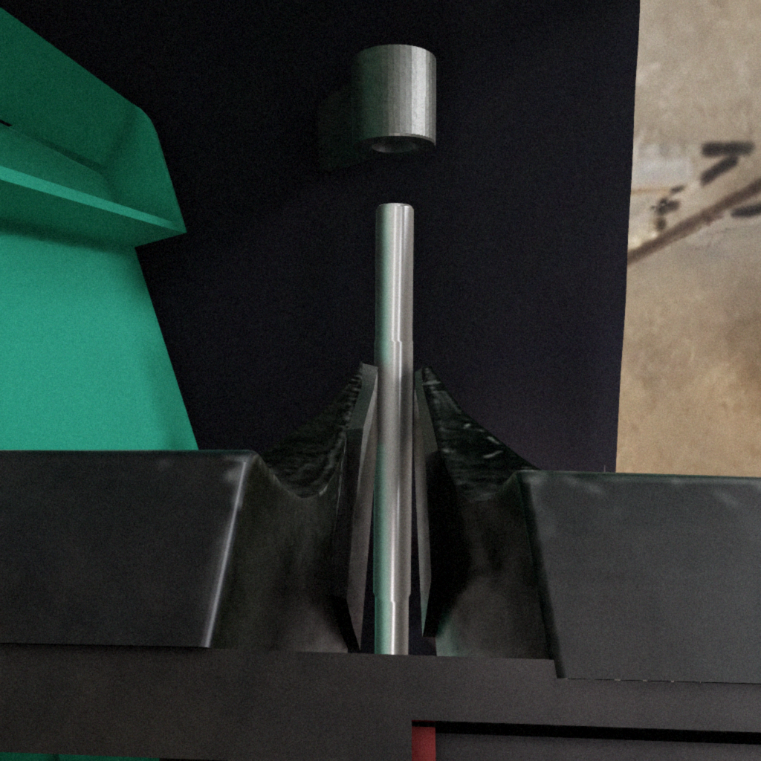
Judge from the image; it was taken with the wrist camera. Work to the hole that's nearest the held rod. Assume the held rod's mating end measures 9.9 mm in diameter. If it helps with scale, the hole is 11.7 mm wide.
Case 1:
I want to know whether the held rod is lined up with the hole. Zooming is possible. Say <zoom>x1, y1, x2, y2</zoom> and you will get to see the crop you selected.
<zoom>240, 100, 520, 380</zoom>
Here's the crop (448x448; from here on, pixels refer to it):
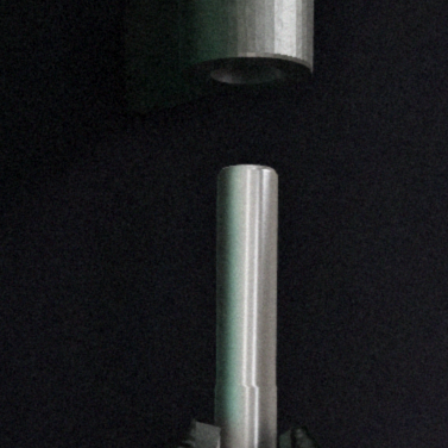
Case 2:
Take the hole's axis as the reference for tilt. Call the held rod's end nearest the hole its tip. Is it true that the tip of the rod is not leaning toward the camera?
Yes
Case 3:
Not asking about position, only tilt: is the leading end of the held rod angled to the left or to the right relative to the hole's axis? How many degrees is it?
Right, 1°
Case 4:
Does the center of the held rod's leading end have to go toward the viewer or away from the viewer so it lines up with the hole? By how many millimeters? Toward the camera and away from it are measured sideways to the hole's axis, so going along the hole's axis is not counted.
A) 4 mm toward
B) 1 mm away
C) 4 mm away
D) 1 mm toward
C
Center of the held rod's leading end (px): (247, 170)
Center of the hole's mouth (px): (246, 74)
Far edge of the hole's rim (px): (246, 83)
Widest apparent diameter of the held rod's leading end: 61 px
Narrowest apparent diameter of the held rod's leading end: 14 px
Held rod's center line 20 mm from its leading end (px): (246, 294)
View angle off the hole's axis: 76°
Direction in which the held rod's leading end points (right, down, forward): [0.01, -1.00, -0.09]
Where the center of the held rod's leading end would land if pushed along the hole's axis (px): (247, 69)
